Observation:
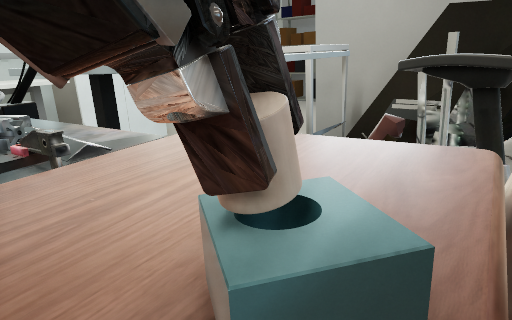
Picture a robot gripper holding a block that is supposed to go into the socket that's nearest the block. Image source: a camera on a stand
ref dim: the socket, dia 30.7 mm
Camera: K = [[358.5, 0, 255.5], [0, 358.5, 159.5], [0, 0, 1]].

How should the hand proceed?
Tilt the block's tail end 9° right and 11° away from the camera, pivoting on its bottom. Move the block 6 mm right and 1 mm away from the camera. Then guide it straight in.
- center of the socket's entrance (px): [277, 209]
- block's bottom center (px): [260, 189]
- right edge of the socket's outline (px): [321, 207]
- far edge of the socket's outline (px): [275, 193]
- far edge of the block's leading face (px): [258, 168]
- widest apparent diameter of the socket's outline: 88 px
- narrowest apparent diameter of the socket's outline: 37 px
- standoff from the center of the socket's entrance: 8 mm
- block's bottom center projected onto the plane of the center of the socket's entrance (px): [261, 211]
